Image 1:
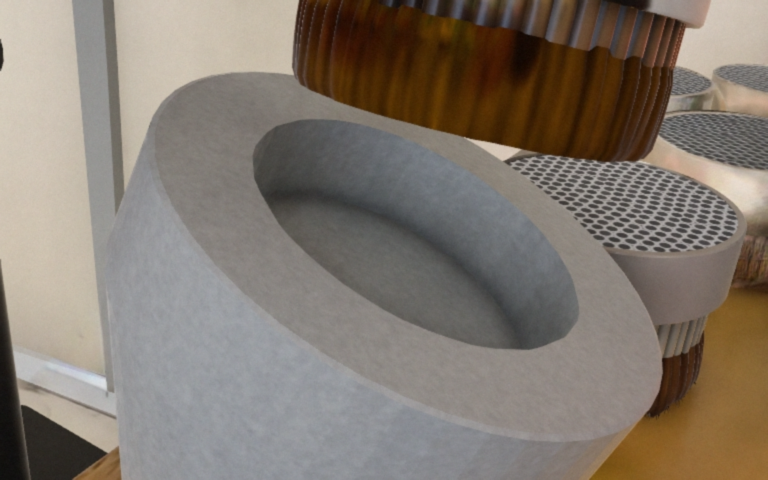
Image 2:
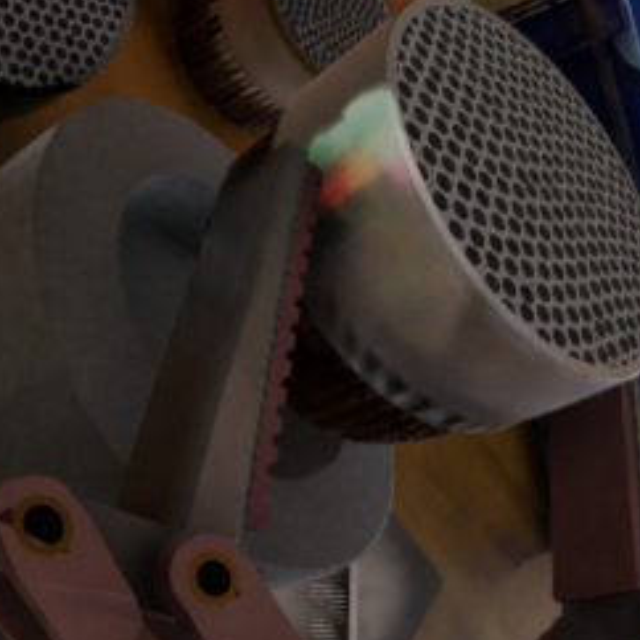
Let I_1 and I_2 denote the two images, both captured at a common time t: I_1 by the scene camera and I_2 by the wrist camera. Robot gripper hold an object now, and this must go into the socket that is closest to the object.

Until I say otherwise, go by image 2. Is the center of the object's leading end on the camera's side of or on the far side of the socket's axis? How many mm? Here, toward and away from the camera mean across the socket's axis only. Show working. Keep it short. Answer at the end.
Image 2: leading end at [347, 285], socket at [244, 320]
Image 1: leading end at [467, 114], socket at [422, 221]
Let g be the gap along the axis, d the offset away from image 2's camera, and s the offset downward in image 2
s ≈ 4.3 mm
In image 2 it looks 24.1 mm out along the axis: 0.87 g + 0.5 d - 0.01 s = 24.1
In image 1 it looks -3.2 mm across the axis (right is positive): 0.83 d - 0.56 s = -3.2
Solving: g = 28.3 mm, d = -1.0 mm
Answer: 1.0 mm to the camera's side
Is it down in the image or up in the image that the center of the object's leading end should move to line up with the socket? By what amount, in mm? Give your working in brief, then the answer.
Leading end at [347, 285], socket at [244, 320]
Gap along the axis ≈ 28.4 mm
Pushed straight in, it lands at [251, 337]
Its miss has a component of 17.9 px down in the image
Scale that way ≈ 4.18 px/mm
Offset = 17.9 / 4.18 = 4.3 mm
Answer: 4.3 mm up
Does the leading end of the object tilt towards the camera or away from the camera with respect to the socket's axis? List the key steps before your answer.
If it were straight, the object would be seen about 68° from end-on
It's seen about 48° from end-on
Its back end leans 68 - 48 = 20° towards the camera, so its leading end points away from the camera
Answer: away
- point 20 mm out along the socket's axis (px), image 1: [464, 149]
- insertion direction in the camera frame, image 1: [-0.43, 0.77, 0.47]
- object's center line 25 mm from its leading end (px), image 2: [425, 241]
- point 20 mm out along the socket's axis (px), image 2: [309, 285]
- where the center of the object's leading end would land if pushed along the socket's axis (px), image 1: [407, 219]
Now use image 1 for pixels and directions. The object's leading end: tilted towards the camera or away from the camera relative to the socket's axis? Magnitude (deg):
12° towards
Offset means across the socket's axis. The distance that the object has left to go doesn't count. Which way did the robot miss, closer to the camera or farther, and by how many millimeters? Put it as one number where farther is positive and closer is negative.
-3.0 mm
